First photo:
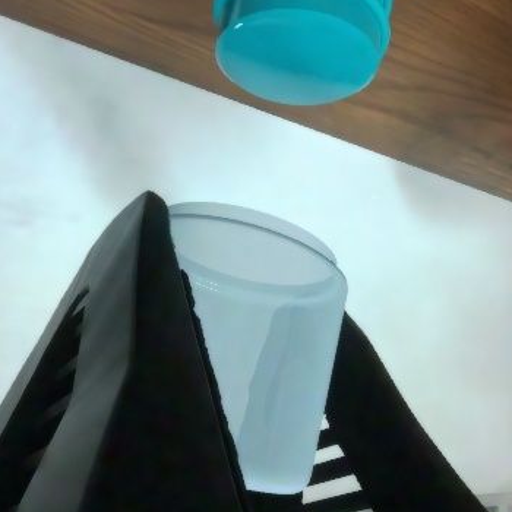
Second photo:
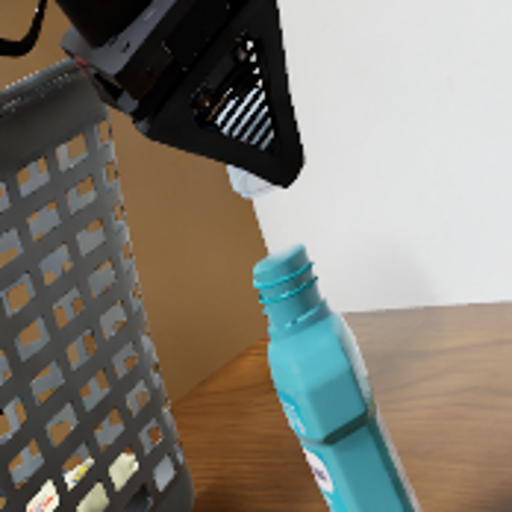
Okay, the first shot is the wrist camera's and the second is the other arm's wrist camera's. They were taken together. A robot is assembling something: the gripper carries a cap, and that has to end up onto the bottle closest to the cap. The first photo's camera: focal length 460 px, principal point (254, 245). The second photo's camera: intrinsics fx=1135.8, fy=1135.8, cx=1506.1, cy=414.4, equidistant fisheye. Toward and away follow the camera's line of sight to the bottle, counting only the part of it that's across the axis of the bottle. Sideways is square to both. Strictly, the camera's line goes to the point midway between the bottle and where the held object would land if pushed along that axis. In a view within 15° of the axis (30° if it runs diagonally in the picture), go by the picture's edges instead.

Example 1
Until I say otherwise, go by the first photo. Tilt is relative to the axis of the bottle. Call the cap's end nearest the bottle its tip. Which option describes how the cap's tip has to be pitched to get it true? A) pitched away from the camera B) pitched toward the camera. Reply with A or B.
B

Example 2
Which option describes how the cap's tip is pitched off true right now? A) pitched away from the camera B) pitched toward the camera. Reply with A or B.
A

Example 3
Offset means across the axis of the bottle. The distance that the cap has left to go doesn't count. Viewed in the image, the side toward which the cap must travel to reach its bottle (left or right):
Right

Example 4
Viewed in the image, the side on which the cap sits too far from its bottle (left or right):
Left

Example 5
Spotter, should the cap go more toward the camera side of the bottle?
Yes

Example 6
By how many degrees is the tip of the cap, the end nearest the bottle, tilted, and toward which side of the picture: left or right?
7° to the right

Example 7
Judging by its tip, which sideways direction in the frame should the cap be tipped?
Left
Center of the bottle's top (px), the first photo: (294, 69)
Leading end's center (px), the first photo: (243, 249)
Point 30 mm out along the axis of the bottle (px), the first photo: (273, 250)
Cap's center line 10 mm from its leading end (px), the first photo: (228, 308)
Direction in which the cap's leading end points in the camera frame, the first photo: [0.23, -0.90, 0.38]
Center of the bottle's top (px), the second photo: (278, 255)
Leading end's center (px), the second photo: (270, 177)
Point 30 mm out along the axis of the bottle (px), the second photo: (257, 183)
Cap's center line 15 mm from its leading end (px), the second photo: (261, 142)
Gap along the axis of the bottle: 30 mm
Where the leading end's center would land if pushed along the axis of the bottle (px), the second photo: (290, 248)
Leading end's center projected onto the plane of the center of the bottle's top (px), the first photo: (265, 81)
